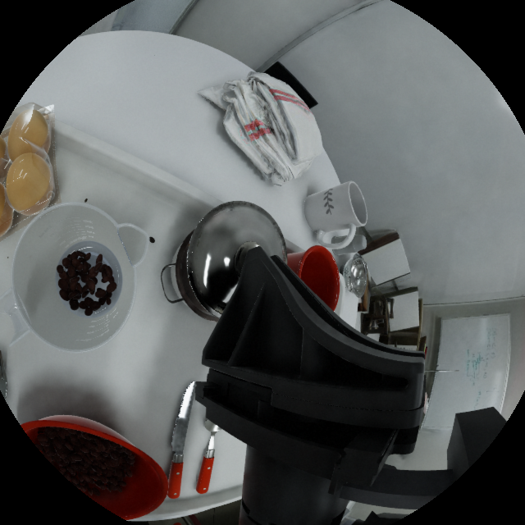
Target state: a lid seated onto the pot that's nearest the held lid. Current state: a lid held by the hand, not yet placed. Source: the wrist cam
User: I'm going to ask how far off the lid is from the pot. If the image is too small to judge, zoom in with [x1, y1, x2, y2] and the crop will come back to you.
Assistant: [100, 130, 340, 370]
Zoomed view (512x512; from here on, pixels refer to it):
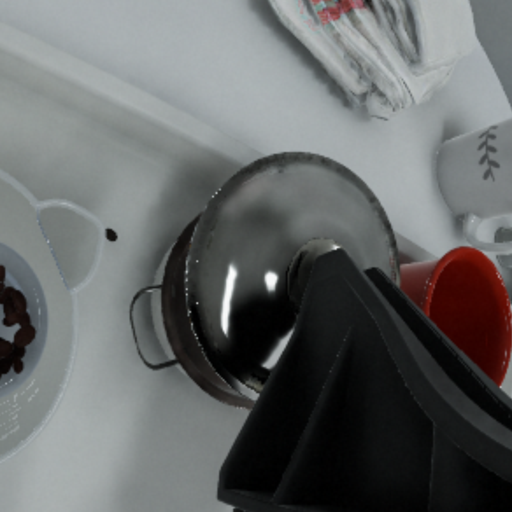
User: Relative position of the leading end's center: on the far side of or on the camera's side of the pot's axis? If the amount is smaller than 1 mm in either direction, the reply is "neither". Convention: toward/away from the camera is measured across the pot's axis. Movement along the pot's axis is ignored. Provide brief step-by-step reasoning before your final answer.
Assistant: Leading end at x=310, y=281, pot at x=266, y=301
Gap along the axis ≈ 45.5 mm
Pushed straight on, it lands at x=249, y=291
Its miss has a component of 16.3 px towards the camera
Scale that way ≈ 1.95 px/mm
Offset = 16.3 / 1.95 = 8.4 mm
Answer: camera's side
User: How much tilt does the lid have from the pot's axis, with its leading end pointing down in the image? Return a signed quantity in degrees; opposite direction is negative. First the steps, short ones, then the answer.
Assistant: Leading end at x=310, y=281
10 mm back along its center line: x=327, y=282
If it were straight, that would be at x=327, y=278
The difference has a component of 3.5 px down in the image
At about 2.99 px/mm, that's 3.5 / 2.99 = 1.2 mm
Its tail end leans asin(1.2 / 10) = 7° that way, so its leading end points up in the image
Answer: -7
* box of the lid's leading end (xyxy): [184, 152, 399, 408]
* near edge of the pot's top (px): x=161, y=316
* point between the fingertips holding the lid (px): x=348, y=261
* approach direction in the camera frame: [-0.66, 0.09, 0.75]
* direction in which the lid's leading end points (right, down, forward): [-0.65, -0.03, 0.76]
